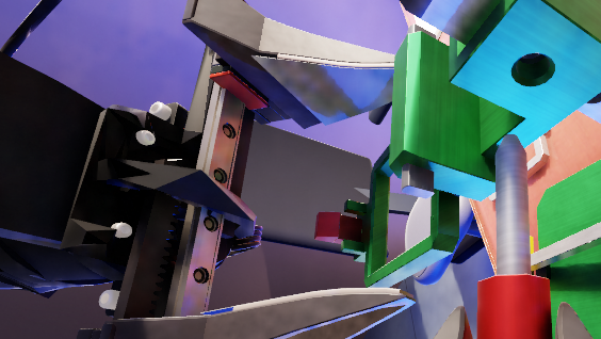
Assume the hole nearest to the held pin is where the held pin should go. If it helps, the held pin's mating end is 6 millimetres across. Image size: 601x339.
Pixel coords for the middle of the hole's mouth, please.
(532, 69)
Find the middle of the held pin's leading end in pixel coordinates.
(510, 137)
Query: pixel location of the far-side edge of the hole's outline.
(533, 82)
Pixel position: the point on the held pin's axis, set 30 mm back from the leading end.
(514, 288)
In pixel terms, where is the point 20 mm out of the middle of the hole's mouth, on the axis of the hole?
(539, 160)
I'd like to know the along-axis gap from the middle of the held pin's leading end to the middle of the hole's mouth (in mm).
12.8 mm
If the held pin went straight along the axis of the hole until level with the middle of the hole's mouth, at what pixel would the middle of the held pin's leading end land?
(507, 82)
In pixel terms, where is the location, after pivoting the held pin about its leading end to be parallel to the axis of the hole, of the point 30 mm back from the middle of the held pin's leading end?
(518, 289)
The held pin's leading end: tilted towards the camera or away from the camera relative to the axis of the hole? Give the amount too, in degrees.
Away, 1°
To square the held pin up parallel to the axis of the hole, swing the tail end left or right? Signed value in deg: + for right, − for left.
1
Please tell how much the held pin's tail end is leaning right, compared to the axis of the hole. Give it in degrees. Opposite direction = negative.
-1
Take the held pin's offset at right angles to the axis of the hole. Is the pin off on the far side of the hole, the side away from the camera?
Yes
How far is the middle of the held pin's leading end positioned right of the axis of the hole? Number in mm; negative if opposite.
-5.1
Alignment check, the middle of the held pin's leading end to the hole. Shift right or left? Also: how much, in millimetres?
Right, 5.1 mm
